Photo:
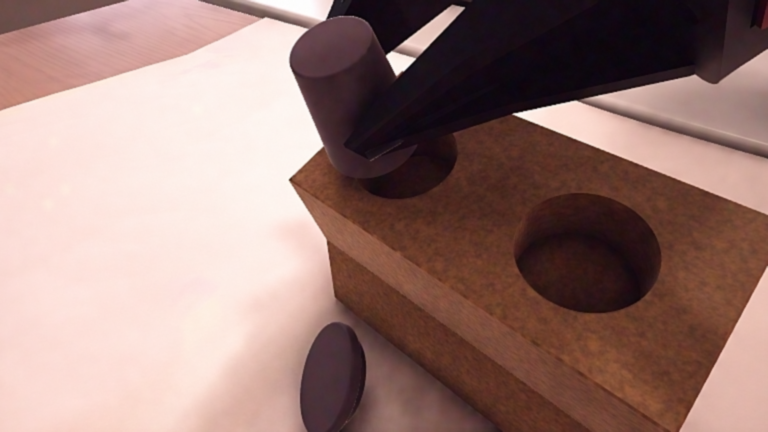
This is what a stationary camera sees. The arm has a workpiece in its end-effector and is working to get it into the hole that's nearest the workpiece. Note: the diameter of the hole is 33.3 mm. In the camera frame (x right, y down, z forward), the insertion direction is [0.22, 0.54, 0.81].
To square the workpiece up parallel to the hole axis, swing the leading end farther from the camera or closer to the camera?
closer
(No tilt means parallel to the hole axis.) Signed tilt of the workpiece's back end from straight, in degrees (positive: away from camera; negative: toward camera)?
-2.0°
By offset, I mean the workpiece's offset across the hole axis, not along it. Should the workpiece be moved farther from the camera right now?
No
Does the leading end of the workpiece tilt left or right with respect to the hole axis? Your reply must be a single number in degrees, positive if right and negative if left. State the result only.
+4.0
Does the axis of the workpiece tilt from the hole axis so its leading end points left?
no
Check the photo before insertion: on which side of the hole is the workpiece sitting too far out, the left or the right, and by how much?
The left, 7 mm
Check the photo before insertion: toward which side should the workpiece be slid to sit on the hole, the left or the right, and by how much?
The right, 7 mm
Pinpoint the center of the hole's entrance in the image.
(403, 155)
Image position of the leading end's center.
(373, 138)
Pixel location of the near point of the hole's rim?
(417, 195)
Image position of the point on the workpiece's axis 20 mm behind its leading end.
(350, 90)
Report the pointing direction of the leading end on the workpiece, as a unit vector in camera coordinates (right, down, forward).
[0.28, 0.49, 0.82]
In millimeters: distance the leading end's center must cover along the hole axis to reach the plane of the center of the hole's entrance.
8 mm
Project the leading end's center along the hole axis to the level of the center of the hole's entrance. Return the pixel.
(378, 154)
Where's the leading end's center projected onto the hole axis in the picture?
(398, 138)
